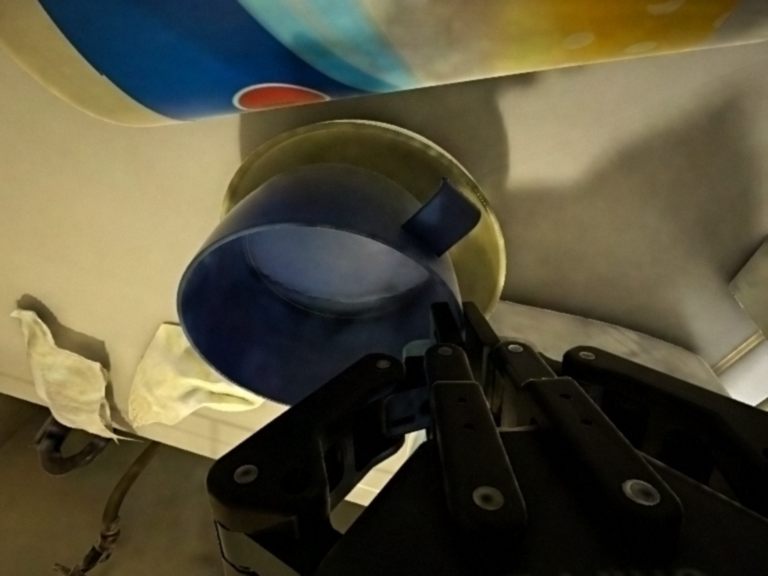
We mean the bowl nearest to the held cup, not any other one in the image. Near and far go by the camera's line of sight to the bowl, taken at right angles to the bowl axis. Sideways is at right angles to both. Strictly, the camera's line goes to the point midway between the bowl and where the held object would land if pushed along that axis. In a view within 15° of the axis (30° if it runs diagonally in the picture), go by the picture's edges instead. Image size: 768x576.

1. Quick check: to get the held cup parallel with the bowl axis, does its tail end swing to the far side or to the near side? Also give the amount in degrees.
Near side, 1 degree

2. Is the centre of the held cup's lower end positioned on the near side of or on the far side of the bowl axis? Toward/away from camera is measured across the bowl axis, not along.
Near side

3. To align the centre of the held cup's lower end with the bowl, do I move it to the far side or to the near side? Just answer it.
Far side

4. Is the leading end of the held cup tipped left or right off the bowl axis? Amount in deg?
Left, 8 degrees

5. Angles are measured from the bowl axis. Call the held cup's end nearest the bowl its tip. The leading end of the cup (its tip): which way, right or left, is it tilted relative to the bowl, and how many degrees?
Left, 8°
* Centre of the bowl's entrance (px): [357, 268]
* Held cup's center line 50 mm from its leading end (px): [323, 333]
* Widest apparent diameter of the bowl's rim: 282 px
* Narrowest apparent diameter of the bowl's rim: 222 px
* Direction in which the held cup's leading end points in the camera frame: [0.05, -0.68, 0.73]
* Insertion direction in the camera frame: [0.18, -0.62, 0.76]
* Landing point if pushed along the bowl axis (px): [343, 244]
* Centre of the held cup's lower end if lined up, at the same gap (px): [353, 276]
